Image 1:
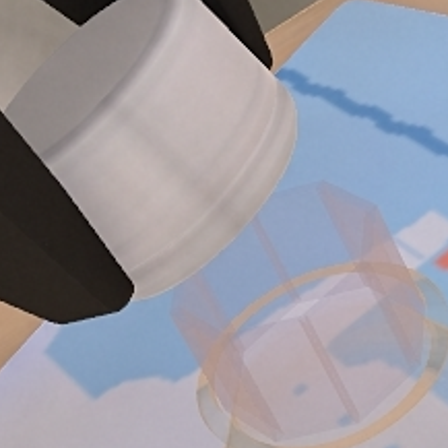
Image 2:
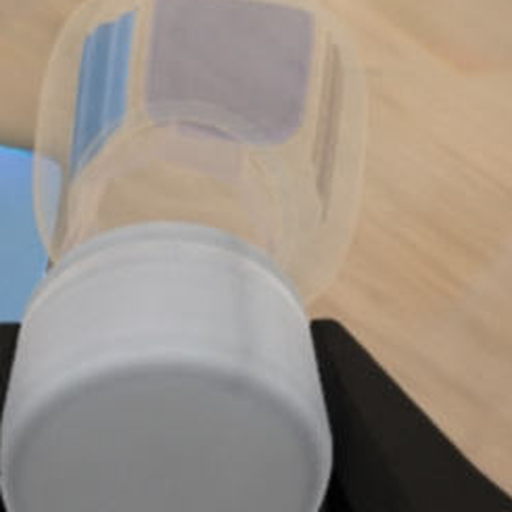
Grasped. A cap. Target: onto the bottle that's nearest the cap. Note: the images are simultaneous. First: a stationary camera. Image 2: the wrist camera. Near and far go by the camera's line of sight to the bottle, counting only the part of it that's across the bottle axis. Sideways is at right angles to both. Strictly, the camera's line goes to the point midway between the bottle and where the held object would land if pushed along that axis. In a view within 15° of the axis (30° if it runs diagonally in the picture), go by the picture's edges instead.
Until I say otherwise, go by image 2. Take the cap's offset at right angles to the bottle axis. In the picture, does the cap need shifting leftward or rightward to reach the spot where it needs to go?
It needs shifting leftward.
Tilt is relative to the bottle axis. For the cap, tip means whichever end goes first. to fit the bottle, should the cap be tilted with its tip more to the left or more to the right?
right
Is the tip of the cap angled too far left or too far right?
Too far left
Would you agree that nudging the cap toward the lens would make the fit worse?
No
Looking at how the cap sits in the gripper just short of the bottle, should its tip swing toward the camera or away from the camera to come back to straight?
Its tip should swing 18° away from the camera.
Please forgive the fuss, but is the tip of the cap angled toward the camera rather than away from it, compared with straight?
Yes
